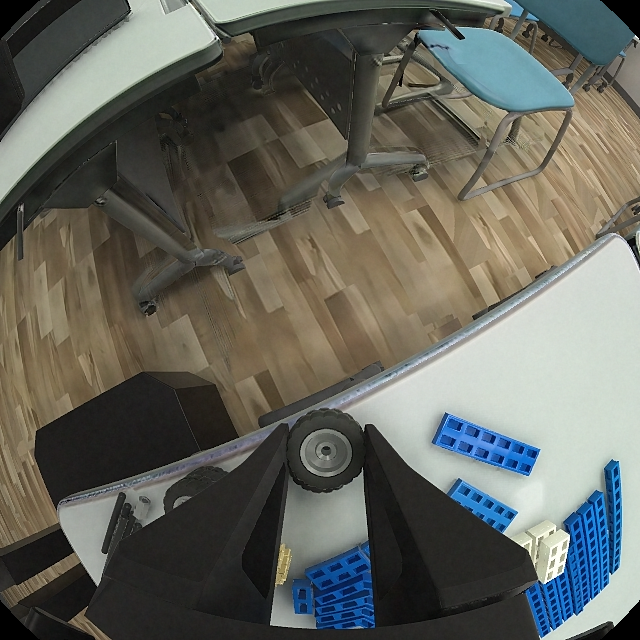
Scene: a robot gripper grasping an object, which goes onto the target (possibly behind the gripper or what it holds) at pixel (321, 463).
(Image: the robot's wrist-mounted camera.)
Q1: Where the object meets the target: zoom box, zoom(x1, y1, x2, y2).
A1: zoom(200, 340, 420, 560)
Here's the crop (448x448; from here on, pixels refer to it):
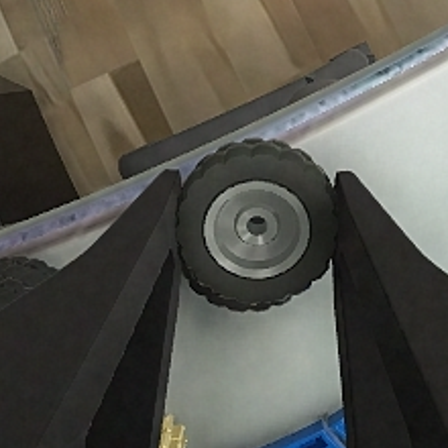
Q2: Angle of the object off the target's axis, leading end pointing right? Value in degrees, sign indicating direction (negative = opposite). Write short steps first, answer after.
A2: Leading end at (258, 210)
10 mm back along its center line: (257, 225)
If it were straight, that would be at (256, 224)
The difference has a component of 0.5 px right
At about 5.6 px/mm, that's 0.5 / 5.6 = 0.1 mm
Its tail end leans asin(0.1 / 10) = 1° that way, so its leading end points left
Answer: -1
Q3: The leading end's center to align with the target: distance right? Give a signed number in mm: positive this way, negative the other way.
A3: -1.3
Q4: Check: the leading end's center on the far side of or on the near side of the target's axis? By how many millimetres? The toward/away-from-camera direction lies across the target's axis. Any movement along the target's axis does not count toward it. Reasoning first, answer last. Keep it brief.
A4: Leading end at (258, 210), target at (246, 250)
Gap along the axis ≈ 2.3 mm
Pushed straight on, it lands at (258, 207)
Its miss has a component of 45.0 px to the near side
Scale that way ≈ 4.64 px/mm
Offset = 45.0 / 4.64 = 9.7 mm
Answer: near side, 9.7 mm
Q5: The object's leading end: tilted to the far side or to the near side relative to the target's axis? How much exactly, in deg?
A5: near side, 1°
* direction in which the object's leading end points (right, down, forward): [0.04, 0.14, 0.99]
